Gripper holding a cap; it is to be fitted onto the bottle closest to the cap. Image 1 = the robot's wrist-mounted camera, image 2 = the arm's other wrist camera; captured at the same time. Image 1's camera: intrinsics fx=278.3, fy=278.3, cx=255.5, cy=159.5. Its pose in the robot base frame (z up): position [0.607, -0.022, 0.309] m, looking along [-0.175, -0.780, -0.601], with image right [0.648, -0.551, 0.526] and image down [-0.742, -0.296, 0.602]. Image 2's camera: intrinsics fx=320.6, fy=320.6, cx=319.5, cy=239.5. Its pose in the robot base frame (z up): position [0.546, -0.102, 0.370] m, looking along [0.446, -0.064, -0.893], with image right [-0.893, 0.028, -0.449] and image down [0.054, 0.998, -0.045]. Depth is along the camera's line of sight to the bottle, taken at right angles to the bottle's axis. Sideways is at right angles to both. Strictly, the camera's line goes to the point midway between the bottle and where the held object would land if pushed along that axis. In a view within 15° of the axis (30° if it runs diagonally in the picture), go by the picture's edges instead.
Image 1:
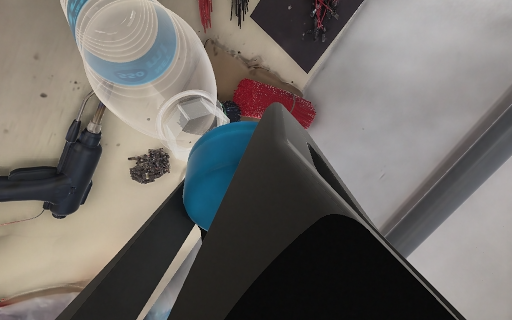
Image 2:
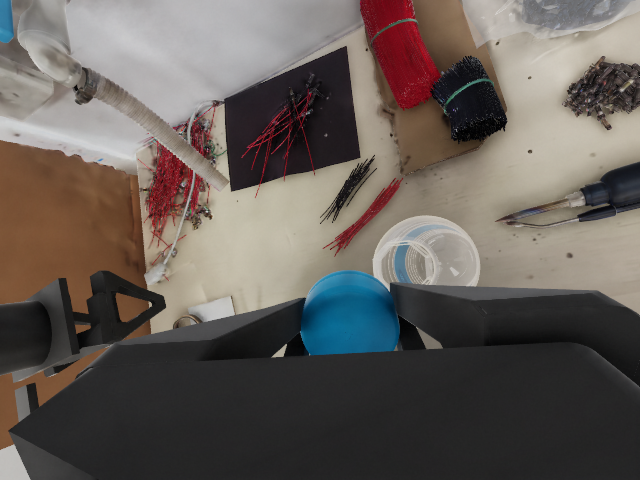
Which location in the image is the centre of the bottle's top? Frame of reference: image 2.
[399, 268]

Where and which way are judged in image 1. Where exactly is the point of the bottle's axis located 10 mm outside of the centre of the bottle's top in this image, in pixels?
[214, 153]

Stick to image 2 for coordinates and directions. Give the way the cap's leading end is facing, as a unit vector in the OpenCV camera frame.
[0.08, -0.27, 0.96]

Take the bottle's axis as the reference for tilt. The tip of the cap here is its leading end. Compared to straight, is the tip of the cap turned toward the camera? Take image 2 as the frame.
No

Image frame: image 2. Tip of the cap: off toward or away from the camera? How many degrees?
Away, 14°

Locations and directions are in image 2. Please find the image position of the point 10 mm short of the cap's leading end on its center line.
[349, 326]

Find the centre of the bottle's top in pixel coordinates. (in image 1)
[203, 139]

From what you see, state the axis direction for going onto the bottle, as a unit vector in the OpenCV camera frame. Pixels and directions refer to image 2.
[0.45, 0.04, 0.89]

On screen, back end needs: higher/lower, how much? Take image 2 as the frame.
Higher, 25°

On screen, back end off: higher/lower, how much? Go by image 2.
Lower, 25°

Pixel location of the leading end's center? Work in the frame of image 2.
[349, 311]

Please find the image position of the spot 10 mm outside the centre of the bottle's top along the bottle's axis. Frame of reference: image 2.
[394, 269]

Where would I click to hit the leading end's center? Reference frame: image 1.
[245, 166]

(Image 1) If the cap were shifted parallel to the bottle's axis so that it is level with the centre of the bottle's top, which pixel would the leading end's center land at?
[194, 104]

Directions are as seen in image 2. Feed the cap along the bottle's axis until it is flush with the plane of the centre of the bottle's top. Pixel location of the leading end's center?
[378, 299]

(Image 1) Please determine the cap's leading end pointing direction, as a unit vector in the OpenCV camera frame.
[-0.06, -0.68, 0.73]

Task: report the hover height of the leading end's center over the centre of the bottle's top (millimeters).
38 mm

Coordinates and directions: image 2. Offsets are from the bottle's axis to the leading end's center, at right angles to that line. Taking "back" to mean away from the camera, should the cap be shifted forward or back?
forward

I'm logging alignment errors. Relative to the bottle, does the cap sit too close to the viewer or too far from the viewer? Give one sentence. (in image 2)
It sits too far from the viewer.
